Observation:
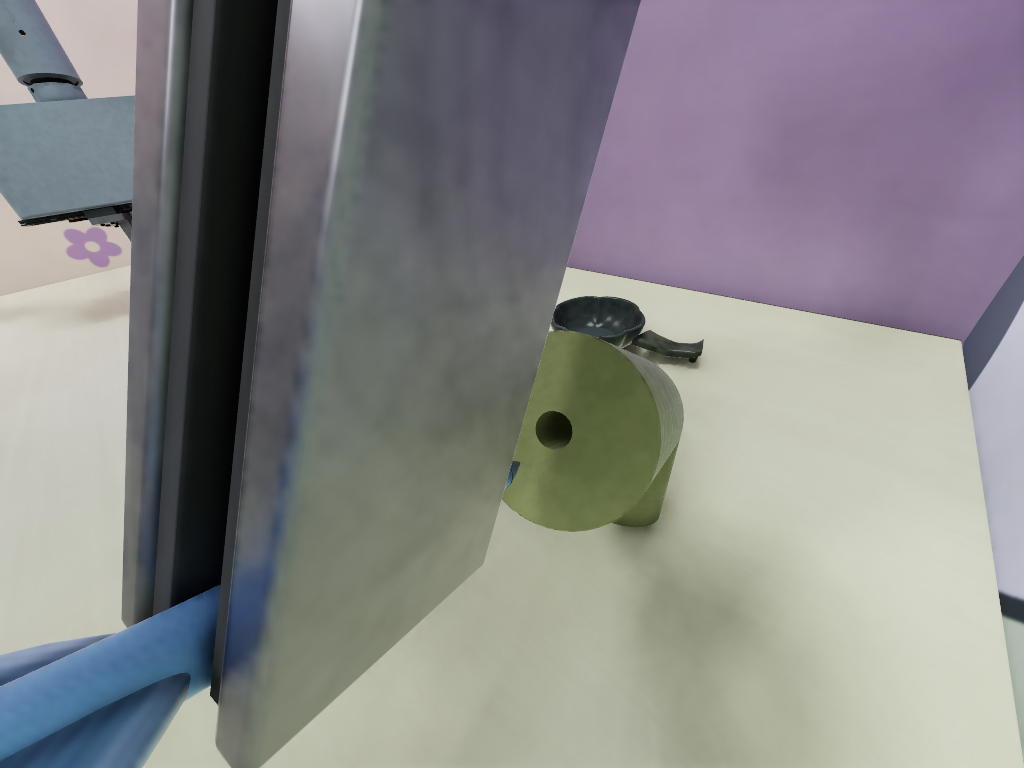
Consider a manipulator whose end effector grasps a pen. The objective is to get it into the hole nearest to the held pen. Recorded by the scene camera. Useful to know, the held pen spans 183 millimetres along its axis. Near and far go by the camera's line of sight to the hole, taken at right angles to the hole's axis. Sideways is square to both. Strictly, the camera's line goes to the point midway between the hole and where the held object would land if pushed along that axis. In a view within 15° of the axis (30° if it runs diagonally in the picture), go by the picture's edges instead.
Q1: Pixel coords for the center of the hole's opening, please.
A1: [553, 430]
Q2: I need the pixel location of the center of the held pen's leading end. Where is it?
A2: [519, 462]
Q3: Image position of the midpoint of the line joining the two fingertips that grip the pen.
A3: [342, 580]
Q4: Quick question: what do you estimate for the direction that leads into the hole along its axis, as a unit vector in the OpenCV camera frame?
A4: [0.49, 0.01, 0.87]
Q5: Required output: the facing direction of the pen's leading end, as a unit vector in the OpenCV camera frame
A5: [0.44, -0.05, 0.89]
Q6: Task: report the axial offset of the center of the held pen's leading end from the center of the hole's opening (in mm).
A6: 6.8
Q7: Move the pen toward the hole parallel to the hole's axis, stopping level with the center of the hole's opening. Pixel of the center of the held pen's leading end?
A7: [532, 457]
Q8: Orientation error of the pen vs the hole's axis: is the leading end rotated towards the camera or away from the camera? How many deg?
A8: 1.3 degrees away
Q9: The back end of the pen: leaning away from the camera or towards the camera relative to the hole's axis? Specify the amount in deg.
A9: 1.3 degrees towards
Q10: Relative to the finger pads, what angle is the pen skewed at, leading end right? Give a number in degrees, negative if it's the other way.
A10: -1.2
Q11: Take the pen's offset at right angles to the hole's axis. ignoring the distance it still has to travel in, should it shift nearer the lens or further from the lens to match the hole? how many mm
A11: nearer the lens, 7.3 mm
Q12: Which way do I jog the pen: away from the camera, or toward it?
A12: toward
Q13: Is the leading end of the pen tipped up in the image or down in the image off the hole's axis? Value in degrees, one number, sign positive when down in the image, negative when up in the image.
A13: -4.5
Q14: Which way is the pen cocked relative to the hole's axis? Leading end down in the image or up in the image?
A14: Up
